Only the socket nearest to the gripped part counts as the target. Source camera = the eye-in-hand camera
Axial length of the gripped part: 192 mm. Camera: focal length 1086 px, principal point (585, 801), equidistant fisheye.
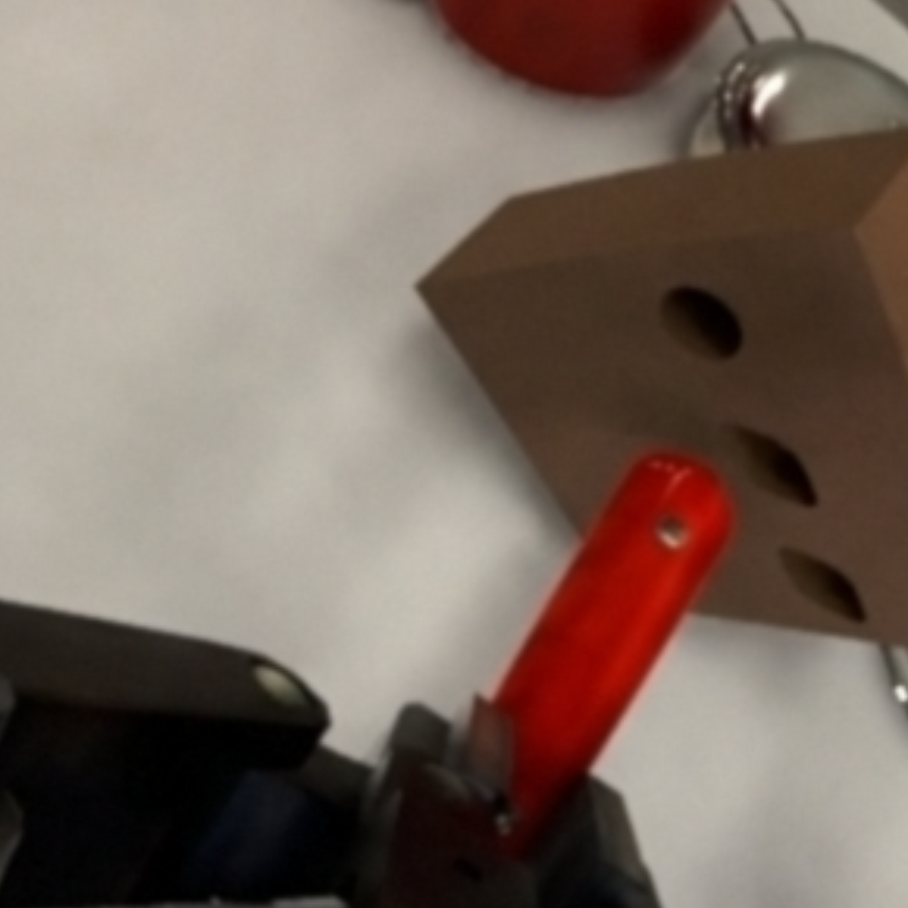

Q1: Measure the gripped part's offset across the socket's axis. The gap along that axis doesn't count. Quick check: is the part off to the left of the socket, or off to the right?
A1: It's off to the left.

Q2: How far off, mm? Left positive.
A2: 9 mm

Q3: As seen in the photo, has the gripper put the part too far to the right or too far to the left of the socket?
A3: It has put it too far to the left.

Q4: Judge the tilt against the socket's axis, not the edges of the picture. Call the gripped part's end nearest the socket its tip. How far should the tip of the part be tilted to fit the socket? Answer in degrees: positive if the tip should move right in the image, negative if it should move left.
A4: +4°

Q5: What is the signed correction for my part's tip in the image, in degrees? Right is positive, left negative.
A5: 4°

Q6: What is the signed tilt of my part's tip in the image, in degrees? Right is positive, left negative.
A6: -4°

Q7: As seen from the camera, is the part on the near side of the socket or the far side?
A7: near

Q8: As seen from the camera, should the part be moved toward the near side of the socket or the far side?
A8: far

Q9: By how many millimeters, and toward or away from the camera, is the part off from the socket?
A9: 2 mm toward the camera.
